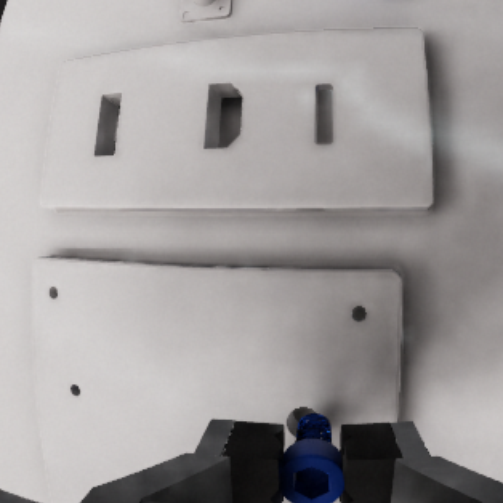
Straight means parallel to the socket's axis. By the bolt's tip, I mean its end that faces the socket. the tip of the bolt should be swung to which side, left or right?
right
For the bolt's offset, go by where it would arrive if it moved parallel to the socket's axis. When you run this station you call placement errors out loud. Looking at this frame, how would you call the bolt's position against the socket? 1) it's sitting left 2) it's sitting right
2
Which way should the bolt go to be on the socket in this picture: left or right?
left
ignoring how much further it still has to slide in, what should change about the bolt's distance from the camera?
make it farther
